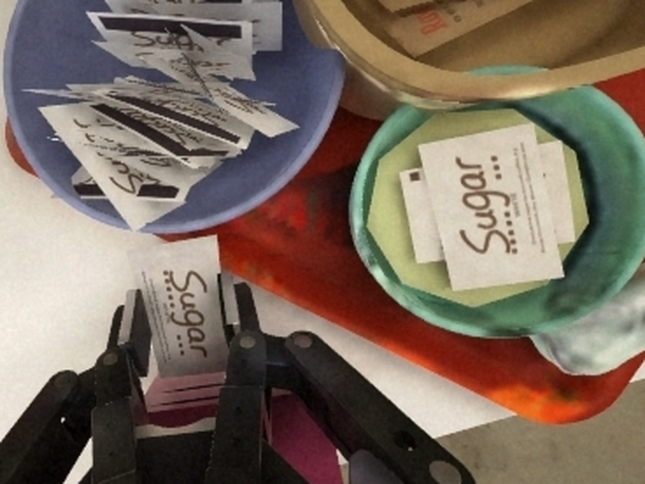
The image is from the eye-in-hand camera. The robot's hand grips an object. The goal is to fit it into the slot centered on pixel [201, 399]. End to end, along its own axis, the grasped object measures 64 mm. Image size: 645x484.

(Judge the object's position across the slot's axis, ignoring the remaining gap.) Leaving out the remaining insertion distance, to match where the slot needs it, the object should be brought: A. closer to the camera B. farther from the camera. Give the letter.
A
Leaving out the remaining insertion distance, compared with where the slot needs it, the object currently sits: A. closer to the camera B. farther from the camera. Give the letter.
B
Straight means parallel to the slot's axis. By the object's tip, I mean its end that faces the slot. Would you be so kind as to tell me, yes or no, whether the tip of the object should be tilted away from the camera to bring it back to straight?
No
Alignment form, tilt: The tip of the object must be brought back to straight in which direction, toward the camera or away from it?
The tip must be brought back 7° toward the camera.
